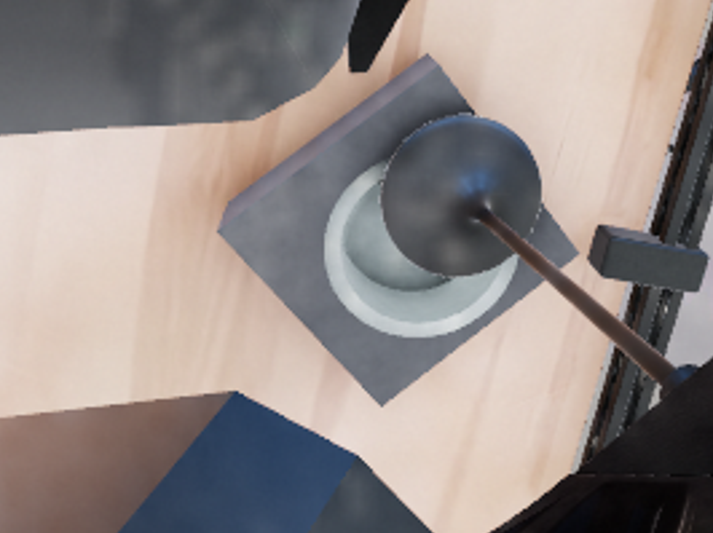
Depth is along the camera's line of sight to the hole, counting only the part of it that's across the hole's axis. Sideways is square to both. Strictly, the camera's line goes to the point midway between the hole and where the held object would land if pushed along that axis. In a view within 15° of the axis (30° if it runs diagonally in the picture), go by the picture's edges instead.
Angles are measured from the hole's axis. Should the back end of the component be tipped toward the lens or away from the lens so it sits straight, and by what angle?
Away from the lens, 2°

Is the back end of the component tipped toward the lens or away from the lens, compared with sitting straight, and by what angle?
Toward the lens, 2°

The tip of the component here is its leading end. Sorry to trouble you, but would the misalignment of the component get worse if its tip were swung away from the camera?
Yes

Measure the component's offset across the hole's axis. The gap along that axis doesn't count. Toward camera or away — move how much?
16.9 mm away from the camera.

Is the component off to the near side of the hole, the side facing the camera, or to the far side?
near

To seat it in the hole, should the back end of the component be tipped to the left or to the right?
left

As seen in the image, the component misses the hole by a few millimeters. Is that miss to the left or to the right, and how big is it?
To the right, 23.2 mm
